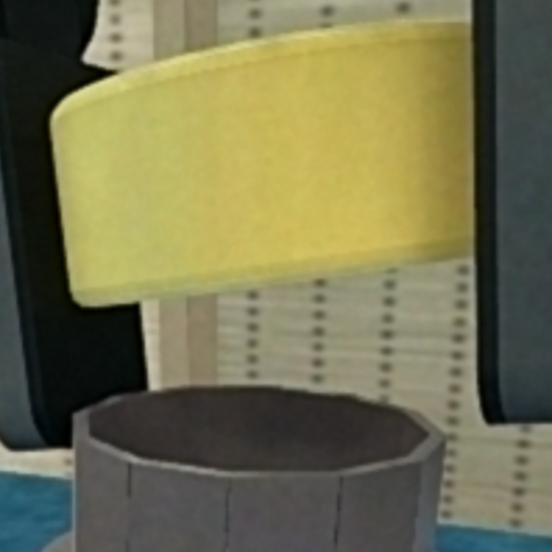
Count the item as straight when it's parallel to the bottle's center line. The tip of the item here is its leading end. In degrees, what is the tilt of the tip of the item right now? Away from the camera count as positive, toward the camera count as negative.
-7°
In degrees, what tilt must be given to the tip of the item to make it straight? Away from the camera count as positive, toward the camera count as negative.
+7°
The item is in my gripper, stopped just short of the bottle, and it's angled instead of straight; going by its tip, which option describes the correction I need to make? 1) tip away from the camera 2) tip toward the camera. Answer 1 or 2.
1
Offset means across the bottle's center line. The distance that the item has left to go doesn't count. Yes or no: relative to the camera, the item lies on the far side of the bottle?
Yes
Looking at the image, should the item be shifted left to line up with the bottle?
Yes
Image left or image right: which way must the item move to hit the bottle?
Image left
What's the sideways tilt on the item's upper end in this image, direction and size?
Left, 8°
